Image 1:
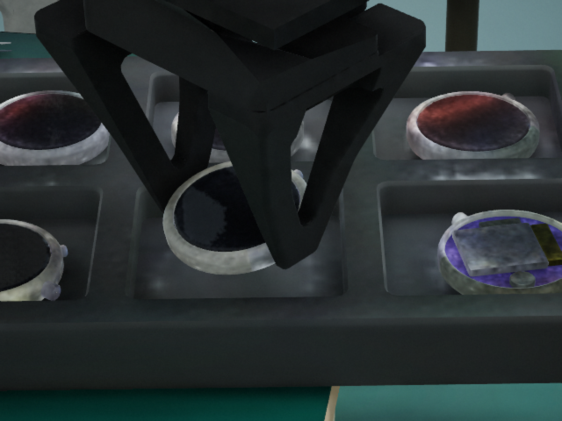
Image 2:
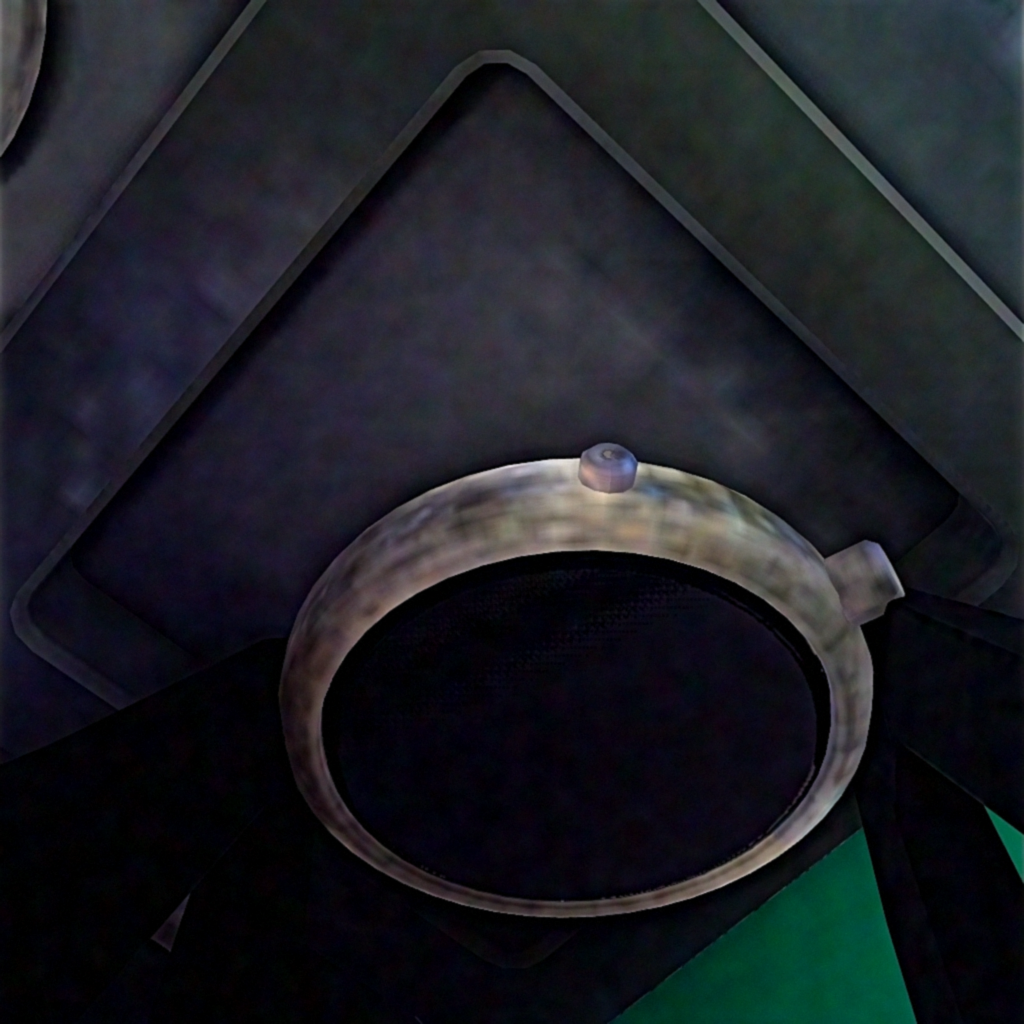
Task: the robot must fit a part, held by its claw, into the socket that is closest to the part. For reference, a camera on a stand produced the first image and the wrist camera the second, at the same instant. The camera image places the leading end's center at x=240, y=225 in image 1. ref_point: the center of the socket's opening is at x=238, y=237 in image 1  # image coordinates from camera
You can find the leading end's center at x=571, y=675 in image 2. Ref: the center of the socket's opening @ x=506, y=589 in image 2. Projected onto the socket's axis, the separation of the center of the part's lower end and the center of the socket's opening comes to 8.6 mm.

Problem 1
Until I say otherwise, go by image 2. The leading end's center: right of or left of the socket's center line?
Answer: Right

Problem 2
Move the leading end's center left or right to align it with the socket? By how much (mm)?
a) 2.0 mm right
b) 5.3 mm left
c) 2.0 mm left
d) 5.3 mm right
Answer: b

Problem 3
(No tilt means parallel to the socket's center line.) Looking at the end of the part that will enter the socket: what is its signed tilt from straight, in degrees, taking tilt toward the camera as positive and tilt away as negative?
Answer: 12°

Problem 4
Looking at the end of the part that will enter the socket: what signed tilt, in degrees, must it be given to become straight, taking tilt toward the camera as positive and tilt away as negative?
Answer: -12°

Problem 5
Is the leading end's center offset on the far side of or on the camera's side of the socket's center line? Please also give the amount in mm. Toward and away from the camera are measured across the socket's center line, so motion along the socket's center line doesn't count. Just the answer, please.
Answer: Far side, 3.4 mm

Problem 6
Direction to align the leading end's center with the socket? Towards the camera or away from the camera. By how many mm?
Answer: Towards, 3.4 mm
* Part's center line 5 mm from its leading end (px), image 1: x=237, y=213
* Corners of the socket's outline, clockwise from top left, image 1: x=138, y=185, x=341, y=182, x=347, y=295, x=124, y=298
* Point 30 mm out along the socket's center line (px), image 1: x=235, y=155
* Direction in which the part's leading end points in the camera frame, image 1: [0.16, 0.73, 0.67]
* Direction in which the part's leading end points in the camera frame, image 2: [-0.01, -0.60, 0.80]
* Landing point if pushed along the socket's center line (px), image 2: x=567, y=622
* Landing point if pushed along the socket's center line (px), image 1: x=241, y=249
